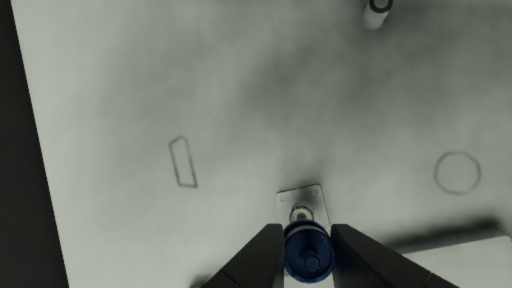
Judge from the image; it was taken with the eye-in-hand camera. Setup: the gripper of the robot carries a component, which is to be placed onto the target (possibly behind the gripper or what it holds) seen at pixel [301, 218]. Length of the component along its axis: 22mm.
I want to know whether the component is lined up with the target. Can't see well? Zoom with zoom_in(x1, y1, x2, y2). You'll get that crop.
zoom_in(240, 150, 360, 270)
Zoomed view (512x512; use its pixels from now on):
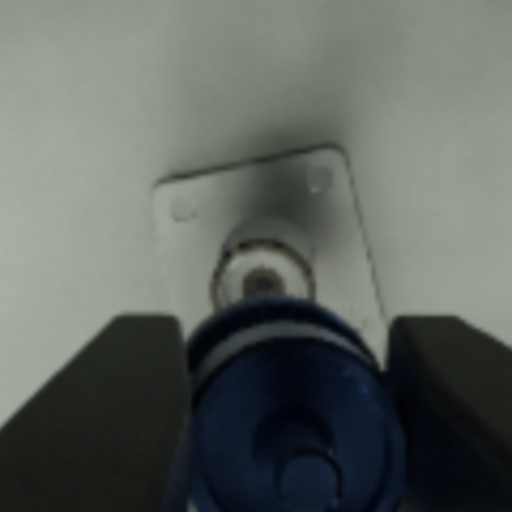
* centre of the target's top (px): (262, 293)
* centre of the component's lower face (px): (274, 403)
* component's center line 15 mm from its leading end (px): (296, 453)
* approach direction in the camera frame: [0.14, 0.01, 0.99]
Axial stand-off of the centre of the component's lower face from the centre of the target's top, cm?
Hard to tell from nearly end-on: about 1.8 to 3.2 cm. A look from the side would help.
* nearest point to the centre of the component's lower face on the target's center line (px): (254, 351)
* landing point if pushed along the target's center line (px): (279, 337)
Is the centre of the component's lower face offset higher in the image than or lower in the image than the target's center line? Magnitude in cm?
lower, 0.3 cm
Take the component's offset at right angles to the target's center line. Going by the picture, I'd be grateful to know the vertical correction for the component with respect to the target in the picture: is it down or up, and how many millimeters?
Up, 3 mm
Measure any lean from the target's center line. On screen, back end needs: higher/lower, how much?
Lower, 3°
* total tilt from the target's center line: 7°
